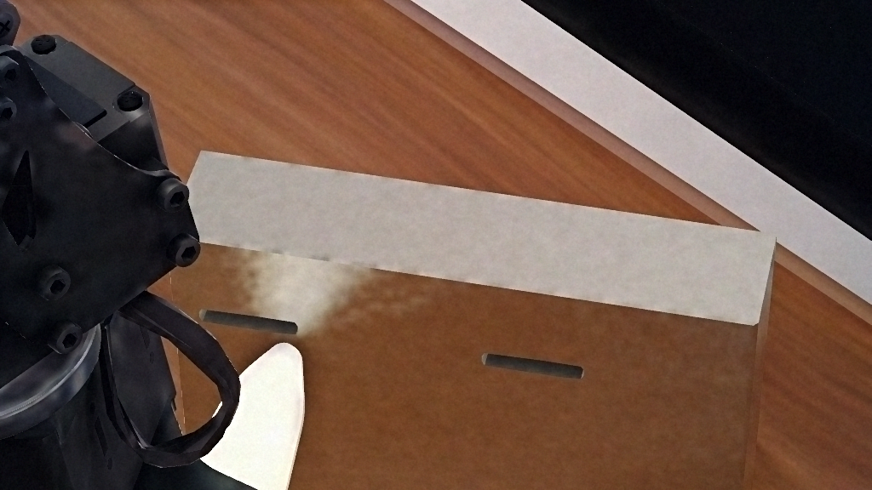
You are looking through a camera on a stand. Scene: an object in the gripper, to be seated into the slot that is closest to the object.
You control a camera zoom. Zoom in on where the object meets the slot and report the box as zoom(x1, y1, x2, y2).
zoom(100, 190, 400, 490)
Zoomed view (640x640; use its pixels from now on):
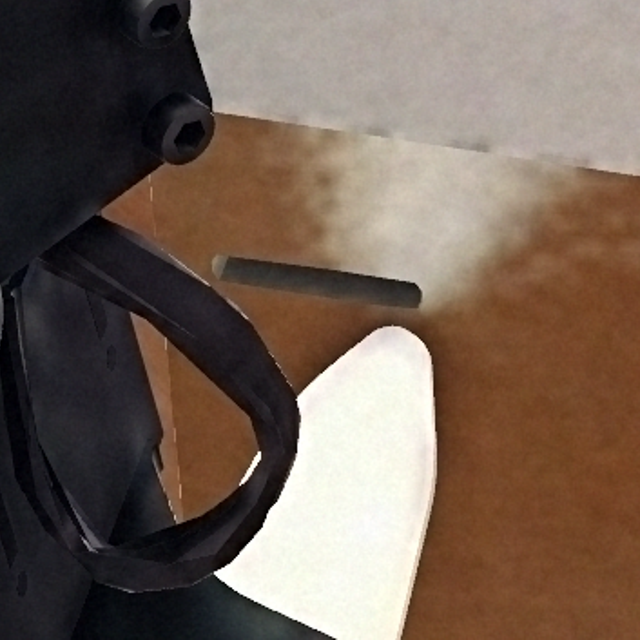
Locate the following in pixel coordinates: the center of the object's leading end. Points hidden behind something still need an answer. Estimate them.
(394, 328)
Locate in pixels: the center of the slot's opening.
(316, 281)
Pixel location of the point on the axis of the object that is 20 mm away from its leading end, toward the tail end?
(338, 474)
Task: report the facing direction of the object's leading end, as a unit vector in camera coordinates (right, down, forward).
[0.23, -0.67, 0.71]
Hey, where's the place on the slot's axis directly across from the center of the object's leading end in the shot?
(311, 294)
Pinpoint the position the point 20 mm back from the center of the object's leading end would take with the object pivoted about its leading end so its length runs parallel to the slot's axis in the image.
(340, 475)
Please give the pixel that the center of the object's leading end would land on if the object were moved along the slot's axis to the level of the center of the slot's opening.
(399, 315)
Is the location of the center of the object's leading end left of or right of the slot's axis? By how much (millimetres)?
9 mm right
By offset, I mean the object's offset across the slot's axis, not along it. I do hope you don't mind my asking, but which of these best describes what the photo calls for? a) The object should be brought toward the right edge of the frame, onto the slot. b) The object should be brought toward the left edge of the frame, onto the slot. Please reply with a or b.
b
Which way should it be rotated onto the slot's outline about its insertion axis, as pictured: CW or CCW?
CW
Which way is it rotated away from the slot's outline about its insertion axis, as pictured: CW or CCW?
CCW
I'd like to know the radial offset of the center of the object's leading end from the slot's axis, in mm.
9
